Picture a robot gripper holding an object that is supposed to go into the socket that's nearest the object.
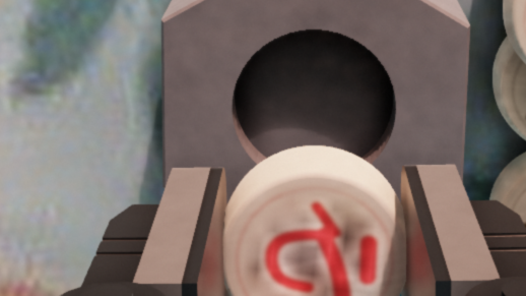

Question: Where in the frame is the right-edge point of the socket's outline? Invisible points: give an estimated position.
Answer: (395, 109)
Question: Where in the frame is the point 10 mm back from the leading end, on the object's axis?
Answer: (314, 260)
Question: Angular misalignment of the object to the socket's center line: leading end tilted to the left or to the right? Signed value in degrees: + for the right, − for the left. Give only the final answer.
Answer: 0
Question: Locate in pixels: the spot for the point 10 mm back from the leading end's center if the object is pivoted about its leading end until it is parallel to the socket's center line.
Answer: (314, 260)
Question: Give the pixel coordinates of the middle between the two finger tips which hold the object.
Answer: (314, 257)
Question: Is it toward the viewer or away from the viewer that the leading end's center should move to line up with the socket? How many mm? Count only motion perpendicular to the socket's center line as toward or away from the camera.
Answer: toward, 7.2 mm
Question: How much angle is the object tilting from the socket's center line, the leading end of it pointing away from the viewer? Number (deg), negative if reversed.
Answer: 0
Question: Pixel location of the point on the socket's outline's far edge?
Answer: (313, 186)
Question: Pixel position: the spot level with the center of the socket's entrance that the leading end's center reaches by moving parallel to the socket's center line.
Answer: (314, 152)
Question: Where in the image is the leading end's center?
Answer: (314, 228)
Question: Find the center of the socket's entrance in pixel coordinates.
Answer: (313, 109)
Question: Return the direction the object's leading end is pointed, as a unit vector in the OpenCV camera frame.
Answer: [0.01, -0.23, 0.97]
